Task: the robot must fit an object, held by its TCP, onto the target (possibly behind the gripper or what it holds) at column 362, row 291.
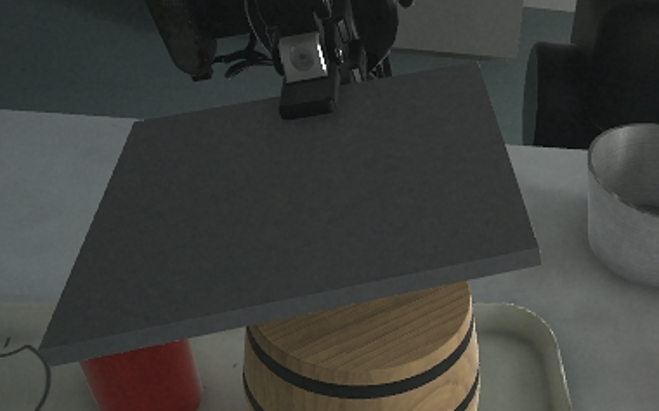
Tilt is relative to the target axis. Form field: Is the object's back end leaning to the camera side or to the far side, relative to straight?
The back end leans 6° to the far side.
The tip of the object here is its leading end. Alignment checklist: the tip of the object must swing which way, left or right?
left
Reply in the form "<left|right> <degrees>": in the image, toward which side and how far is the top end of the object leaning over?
left 14
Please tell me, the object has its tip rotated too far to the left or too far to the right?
Too far to the right.
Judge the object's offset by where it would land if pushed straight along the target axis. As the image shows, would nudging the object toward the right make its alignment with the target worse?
No
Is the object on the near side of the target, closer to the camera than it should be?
No
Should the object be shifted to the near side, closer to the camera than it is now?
Yes
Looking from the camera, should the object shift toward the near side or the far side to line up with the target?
Near side
